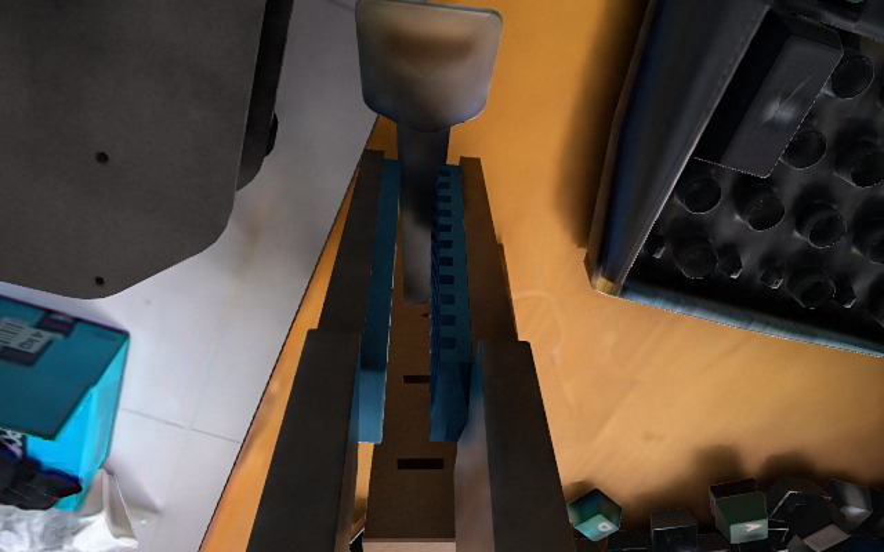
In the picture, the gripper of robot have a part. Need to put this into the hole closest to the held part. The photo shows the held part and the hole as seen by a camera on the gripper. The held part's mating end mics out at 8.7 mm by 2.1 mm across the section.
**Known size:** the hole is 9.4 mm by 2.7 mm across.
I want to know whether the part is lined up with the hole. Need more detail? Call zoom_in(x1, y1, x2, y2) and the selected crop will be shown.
zoom_in(260, 110, 550, 400)
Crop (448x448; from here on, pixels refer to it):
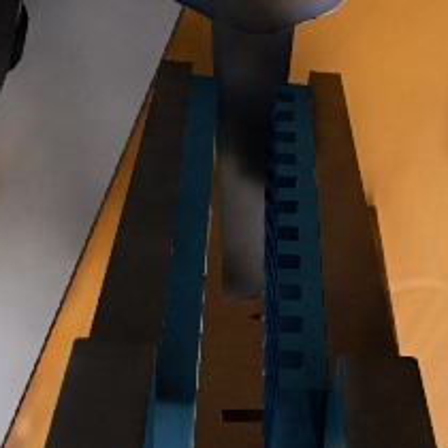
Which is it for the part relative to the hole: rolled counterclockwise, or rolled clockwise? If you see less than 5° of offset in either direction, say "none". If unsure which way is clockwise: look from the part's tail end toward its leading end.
none
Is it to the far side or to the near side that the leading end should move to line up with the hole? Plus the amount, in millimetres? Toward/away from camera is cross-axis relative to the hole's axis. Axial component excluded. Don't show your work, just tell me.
Far side, 2.9 mm
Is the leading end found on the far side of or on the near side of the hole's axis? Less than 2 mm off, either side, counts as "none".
Near side
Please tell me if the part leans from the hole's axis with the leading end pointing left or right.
Left
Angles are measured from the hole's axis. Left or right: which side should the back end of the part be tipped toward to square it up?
Left
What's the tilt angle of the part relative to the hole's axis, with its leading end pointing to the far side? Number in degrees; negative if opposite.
5
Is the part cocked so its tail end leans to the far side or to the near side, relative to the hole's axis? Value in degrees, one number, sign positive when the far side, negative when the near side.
-5
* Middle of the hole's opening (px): (252, 415)
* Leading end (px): (241, 301)
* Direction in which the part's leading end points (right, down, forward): [-0.07, 0.79, 0.61]
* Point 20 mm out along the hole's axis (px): (248, 305)
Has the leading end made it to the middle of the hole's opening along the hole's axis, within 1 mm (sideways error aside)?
No
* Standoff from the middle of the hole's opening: 22.7 mm
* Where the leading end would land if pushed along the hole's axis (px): (247, 429)
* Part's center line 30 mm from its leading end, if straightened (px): (233, 92)
